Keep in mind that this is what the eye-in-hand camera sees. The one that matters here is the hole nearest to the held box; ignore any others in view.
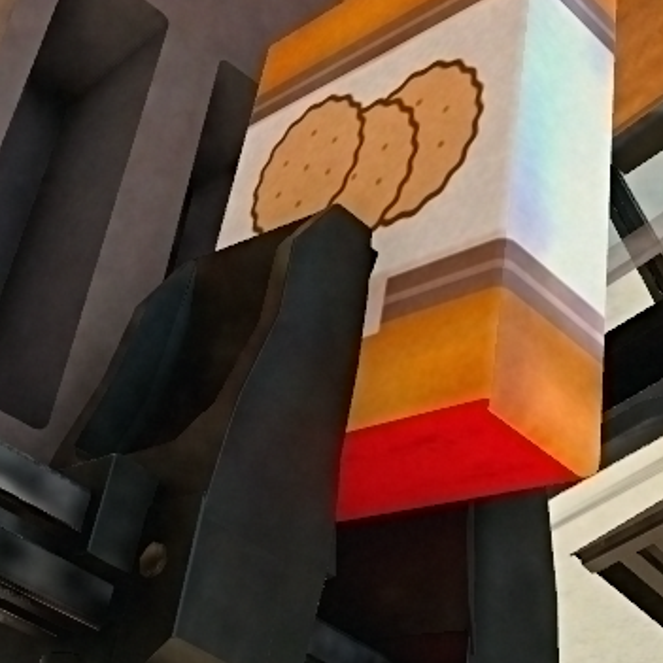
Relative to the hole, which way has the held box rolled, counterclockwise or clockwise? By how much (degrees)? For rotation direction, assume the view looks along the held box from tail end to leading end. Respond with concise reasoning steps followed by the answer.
Across its leading end, its midline runs from [215, 234] to [303, 297]
Matched to the hole, that would run from [215, 234] to [303, 297]
So it's rolled about 0°
Answer: 0°

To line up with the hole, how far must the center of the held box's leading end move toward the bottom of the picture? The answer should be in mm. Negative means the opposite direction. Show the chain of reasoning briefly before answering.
Leading end at [260, 266], hole at [223, 267]
Gap along the axis ≈ 8.1 mm
Pushed straight in, it lands at [222, 287]
Its miss has a component of 16.9 px toward the bottom of the picture
Scale that way ≈ 7.09 px/mm
Offset = 16.9 / 7.09 = 2.4 mm
Answer: -2.4

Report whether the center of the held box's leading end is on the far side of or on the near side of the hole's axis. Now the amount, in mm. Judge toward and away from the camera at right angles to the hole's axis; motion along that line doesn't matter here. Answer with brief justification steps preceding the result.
Leading end at [260, 266], hole at [223, 267]
Gap along the axis ≈ 8.1 mm
Pushed straight in, it lands at [222, 287]
Its miss has a component of 10.2 px to the near side
Scale that way ≈ 4.87 px/mm
Offset = 10.2 / 4.87 = 2.1 mm
Answer: near side, 2.1 mm

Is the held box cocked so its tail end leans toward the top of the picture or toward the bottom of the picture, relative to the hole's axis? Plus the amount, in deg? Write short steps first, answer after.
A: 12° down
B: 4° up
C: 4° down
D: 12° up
Leading end at [260, 266]
30 mm back along its center line: [435, 194]
If it were straight, that would be at [428, 176]
The difference has a component of 19.4 px toward the bottom of the picture
At about 8.52 px/mm, that's 19.4 / 8.52 = 2.3 mm
Its tail end leans asin(2.3 / 30) = 4° that way, so its leading end points toward the top of the picture
Answer: C
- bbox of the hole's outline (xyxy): [114, 56, 303, 531]
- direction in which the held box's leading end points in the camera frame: [-0.63, 0.31, 0.71]
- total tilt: 4°
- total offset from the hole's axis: 3.2 mm
